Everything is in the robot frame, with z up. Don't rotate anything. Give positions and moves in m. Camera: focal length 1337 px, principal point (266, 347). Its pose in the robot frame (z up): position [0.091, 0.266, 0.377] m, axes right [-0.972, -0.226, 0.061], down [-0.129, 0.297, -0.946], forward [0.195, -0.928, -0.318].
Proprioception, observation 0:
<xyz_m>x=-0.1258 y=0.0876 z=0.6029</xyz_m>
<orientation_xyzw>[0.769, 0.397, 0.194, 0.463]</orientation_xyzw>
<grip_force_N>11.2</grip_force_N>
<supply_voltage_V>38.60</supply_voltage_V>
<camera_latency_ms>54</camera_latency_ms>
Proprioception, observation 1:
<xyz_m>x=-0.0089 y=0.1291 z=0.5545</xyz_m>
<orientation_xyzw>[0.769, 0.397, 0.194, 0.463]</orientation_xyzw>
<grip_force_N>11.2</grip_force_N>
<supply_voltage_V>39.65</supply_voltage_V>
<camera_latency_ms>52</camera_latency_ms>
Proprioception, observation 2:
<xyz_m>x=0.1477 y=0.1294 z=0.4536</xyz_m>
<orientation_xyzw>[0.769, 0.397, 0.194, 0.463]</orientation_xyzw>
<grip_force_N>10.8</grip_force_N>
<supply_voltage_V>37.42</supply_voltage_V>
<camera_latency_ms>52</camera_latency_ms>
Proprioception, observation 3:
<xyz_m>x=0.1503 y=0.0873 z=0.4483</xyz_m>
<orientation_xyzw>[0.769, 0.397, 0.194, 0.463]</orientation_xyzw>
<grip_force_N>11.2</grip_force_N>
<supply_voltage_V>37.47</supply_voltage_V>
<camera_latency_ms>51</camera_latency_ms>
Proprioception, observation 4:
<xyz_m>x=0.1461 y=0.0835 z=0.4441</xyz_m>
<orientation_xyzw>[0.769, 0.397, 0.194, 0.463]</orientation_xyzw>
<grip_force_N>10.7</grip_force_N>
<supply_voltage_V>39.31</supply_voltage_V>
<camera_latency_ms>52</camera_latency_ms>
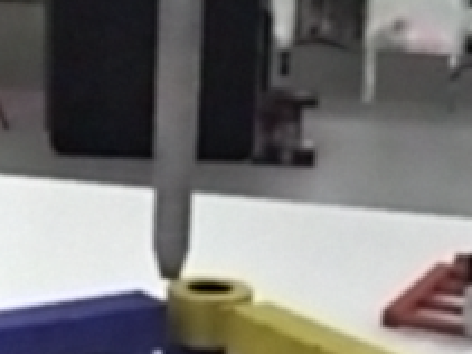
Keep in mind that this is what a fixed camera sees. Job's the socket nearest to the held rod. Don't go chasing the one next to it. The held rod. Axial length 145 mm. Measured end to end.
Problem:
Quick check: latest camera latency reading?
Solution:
52 ms
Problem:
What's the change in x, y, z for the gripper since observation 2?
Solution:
x=-0.0016 y=-0.0459 z=-0.0095
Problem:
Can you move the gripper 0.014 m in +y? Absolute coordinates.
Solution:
x=0.1461 y=0.0975 z=0.4441
